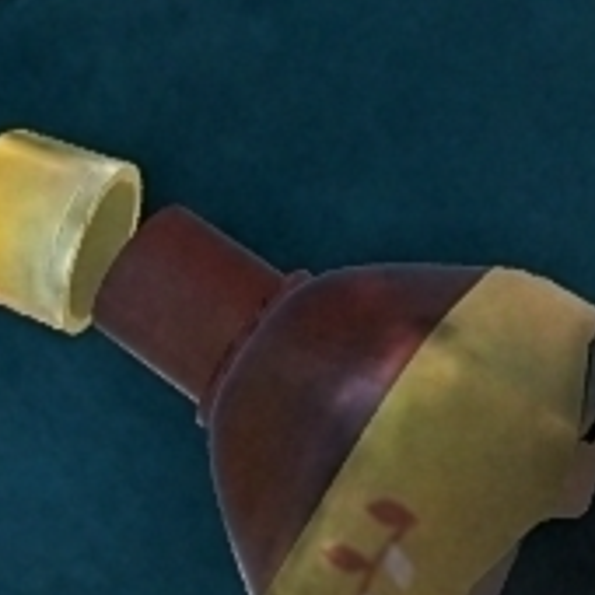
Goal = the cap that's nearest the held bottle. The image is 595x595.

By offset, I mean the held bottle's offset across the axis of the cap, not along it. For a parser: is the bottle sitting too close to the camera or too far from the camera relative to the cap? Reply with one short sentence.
It is too close to the camera.
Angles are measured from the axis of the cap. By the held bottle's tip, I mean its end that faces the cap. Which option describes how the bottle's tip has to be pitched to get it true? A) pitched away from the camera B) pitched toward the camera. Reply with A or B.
B
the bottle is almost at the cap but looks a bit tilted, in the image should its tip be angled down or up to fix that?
its tip should be angled down.
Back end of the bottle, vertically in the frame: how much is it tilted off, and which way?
14°, down
